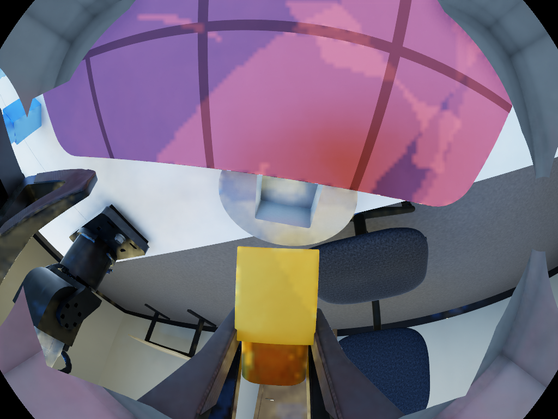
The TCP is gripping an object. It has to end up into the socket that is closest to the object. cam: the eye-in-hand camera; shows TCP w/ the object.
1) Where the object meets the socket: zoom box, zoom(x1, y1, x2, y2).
zoom(150, 70, 480, 400)
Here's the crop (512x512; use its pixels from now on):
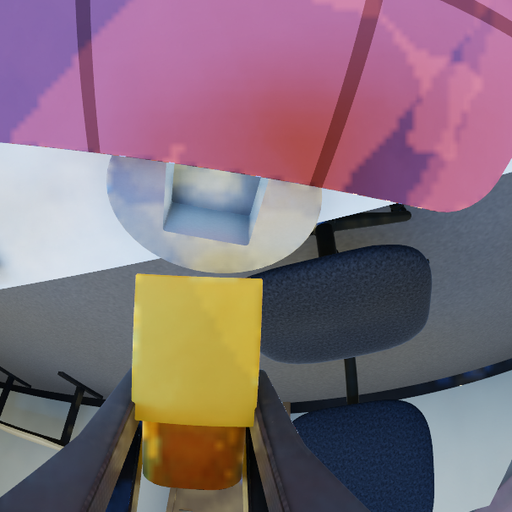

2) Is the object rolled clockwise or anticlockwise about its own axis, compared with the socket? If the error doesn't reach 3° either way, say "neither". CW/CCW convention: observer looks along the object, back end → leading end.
anticlockwise

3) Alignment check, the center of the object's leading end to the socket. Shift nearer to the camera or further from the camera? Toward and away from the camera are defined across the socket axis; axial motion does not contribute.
nearer

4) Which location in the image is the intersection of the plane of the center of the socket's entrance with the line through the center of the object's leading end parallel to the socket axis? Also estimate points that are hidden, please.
[212, 212]

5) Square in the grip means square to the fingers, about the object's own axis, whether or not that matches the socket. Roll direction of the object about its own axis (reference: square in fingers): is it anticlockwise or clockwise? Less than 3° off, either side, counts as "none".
none

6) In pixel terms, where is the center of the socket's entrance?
[211, 206]

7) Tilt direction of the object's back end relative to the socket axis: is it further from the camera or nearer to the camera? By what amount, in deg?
34° further

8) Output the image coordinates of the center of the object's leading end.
[201, 278]

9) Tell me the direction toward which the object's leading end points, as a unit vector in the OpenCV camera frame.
[0.04, -0.98, 0.20]

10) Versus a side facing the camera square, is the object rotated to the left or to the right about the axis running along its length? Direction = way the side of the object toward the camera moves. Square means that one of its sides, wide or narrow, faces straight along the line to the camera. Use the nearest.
left

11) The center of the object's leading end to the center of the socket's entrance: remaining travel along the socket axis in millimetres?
27.6 mm

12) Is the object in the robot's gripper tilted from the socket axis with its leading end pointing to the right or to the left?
left

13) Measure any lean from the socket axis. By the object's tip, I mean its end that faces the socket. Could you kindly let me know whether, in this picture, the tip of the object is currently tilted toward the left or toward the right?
The tip is tilted toward the left.

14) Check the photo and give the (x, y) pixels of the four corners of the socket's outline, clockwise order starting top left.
[166, 159], [269, 178], [247, 246], [162, 230]

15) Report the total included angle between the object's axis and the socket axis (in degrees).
35
